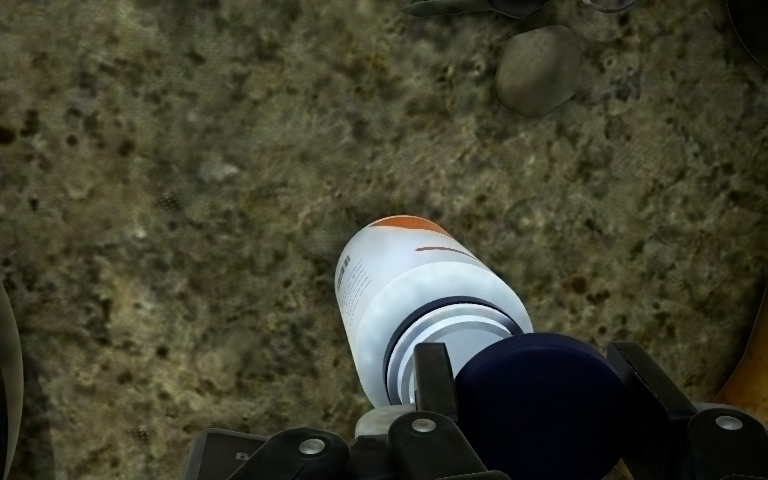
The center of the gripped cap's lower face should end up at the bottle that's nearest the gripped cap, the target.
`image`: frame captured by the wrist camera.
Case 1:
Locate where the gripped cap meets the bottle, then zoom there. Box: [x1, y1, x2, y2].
[310, 100, 690, 480]
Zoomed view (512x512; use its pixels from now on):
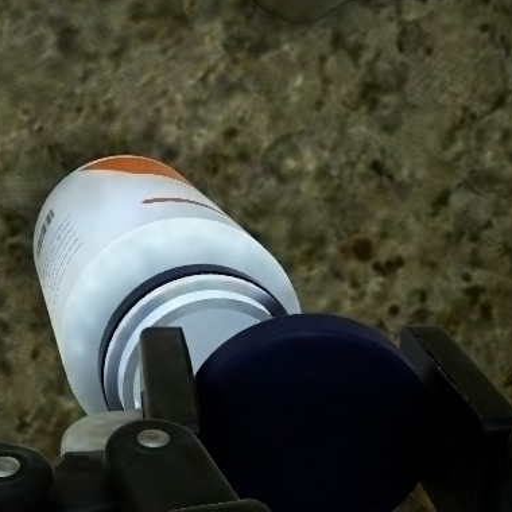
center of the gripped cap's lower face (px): (301, 420)
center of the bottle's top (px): (212, 384)
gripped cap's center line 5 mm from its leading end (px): (307, 438)
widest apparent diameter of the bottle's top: 182 px
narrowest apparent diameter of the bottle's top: 165 px
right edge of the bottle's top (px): (300, 379)
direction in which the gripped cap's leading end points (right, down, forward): [0.00, -0.34, 0.94]
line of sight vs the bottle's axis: 28°
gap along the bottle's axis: 23 mm
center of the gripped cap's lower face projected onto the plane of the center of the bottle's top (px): (259, 366)
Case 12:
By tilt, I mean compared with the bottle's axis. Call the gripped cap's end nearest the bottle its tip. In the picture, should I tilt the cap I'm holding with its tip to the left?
Yes
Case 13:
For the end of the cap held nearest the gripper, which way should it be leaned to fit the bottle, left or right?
right
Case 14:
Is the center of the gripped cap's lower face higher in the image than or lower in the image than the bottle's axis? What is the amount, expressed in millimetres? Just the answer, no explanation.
higher, 3 mm
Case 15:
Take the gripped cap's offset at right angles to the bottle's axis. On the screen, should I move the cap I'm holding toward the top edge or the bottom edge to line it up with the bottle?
bottom
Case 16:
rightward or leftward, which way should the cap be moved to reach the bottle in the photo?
leftward
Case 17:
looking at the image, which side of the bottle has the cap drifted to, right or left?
right
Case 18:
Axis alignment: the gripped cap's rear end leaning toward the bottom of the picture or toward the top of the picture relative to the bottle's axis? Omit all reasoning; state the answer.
down
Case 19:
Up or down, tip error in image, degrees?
Up 8°
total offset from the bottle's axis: 9 mm
